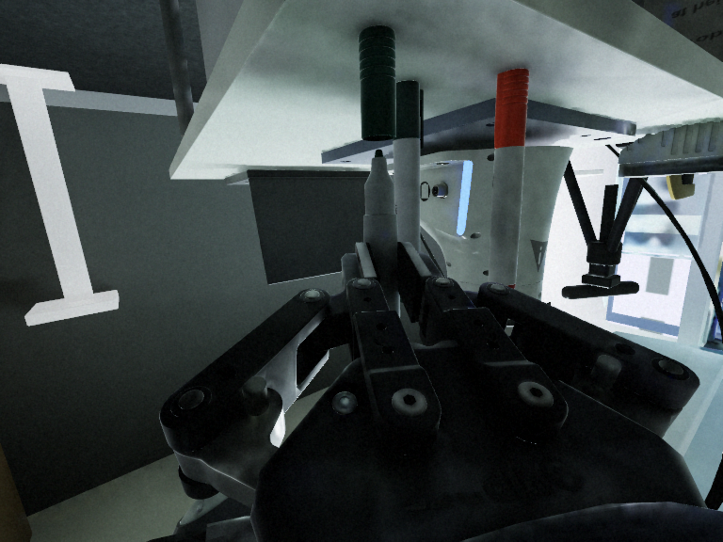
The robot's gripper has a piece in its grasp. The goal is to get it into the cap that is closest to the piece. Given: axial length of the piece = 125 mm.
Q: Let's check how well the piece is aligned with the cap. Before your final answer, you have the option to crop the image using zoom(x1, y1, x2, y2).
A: zoom(320, 110, 420, 210)
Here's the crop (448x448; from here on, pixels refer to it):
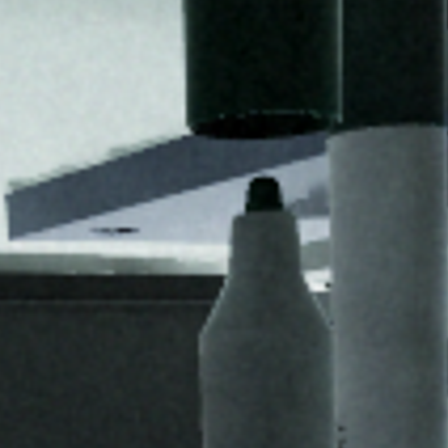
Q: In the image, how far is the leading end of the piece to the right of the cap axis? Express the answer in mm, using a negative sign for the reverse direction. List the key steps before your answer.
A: Leading end at [263, 176], cap at [264, 125]
Gap along the axis ≈ 4.9 mm
Pushed straight in, it lands at [261, 126]
Its miss has a component of 2.8 px to the left
Scale that way ≈ 9.74 px/mm
Offset = 2.8 / 9.74 = 0.3 mm
Answer: -0.3
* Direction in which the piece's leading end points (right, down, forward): [-0.04, -0.99, -0.15]
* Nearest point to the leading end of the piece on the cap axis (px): [266, 175]
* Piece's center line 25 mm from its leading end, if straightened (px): [272, 421]
